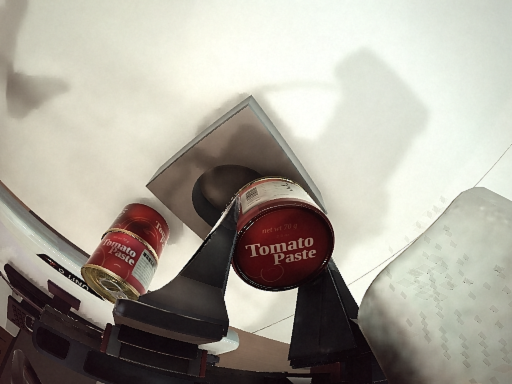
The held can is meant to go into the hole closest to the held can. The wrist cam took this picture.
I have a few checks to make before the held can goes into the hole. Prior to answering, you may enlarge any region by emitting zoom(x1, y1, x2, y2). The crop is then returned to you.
zoom(150, 40, 450, 340)
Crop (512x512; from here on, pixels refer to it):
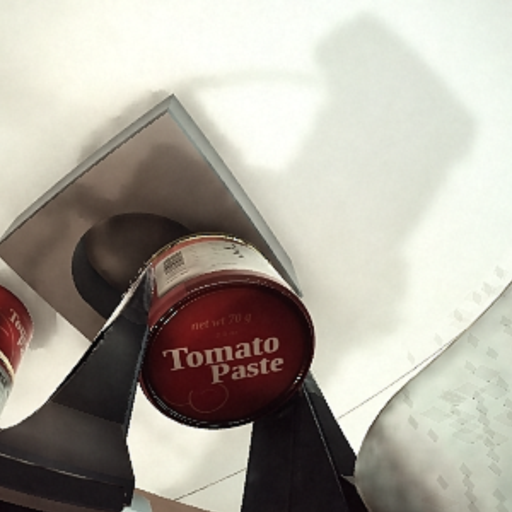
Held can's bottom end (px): [206, 303]
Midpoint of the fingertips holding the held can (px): [211, 315]
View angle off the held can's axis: 27.5 degrees
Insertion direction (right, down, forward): [0.03, -0.55, 0.83]
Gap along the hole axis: 9.8 mm
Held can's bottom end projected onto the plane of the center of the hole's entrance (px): [206, 287]
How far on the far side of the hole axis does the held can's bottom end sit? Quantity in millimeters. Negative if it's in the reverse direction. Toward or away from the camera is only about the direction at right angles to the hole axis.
2.1
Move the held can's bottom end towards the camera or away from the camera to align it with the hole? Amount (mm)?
2.1 mm towards
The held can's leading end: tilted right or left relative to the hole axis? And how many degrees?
7.0 degrees left
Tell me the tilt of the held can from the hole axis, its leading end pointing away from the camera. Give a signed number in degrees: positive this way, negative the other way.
14.7
